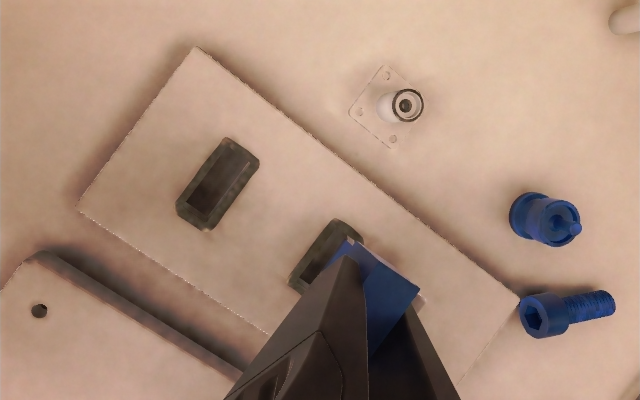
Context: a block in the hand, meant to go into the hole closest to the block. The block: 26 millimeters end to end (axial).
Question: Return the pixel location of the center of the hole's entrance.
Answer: (330, 264)

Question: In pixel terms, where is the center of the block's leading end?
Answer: (337, 275)

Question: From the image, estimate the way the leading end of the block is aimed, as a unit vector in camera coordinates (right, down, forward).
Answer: [-0.24, -0.19, 0.95]

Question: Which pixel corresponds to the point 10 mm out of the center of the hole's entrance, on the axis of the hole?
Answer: (337, 274)

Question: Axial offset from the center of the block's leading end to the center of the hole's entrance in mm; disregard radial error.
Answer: 8.3 mm

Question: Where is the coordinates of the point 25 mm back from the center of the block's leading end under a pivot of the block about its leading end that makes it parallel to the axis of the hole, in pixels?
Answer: (363, 308)

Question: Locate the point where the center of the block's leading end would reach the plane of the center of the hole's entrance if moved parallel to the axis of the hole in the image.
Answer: (331, 266)

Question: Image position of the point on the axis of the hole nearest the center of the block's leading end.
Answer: (336, 272)

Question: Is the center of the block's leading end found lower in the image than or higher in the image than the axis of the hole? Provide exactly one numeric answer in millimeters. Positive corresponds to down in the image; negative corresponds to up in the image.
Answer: 0.6

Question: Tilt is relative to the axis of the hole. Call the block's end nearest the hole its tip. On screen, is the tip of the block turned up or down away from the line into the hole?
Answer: up

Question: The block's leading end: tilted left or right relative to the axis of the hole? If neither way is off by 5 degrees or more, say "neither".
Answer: neither

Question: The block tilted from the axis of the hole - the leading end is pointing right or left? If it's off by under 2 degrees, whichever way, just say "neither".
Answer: left
